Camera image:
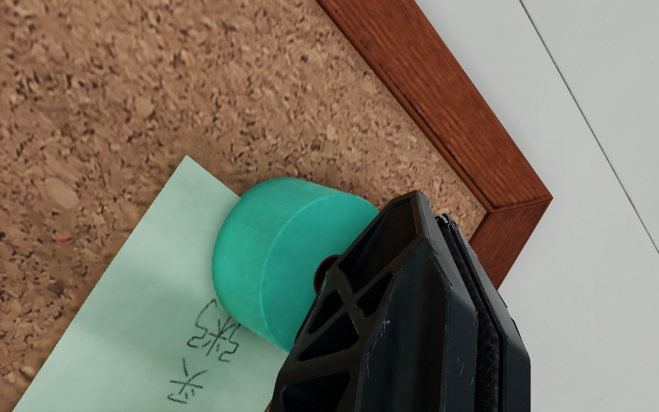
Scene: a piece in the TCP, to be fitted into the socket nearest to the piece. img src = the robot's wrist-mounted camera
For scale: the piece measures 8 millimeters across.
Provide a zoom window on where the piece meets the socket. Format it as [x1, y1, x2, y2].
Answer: [210, 130, 450, 370]
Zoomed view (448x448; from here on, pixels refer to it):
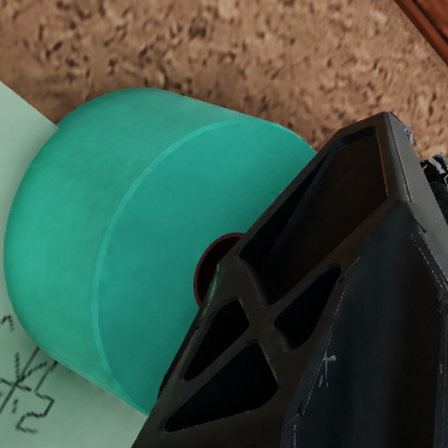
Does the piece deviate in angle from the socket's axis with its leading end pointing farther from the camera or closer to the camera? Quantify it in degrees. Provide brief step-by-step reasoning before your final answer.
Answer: Leading end at [269, 191]
10 mm back along its center line: [321, 209]
If it were straight, that would be at [334, 214]
The difference has a component of 12.5 px closer to the camera
At about 7.24 px/mm, that's 12.5 / 7.24 = 1.7 mm
Its tail end leans asin(1.7 / 10) = 10° that way, so its leading end points farther from the camera
Final answer: farther, 10°
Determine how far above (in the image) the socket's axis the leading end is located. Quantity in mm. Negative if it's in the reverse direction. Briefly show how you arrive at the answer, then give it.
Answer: Leading end at [269, 191], socket at [229, 275]
Gap along the axis ≈ 3.4 mm
Pushed straight in, it lands at [249, 184]
Its miss has a component of 92.5 px up in the image
Scale that way ≈ 9.46 px/mm
Offset = 92.5 / 9.46 = 9.8 mm
Final answer: 9.8
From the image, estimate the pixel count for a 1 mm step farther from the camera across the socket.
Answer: 7.0
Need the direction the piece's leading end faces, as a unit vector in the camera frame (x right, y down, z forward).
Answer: [-0.48, -0.15, 0.86]
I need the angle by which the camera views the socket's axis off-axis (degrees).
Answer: 42°
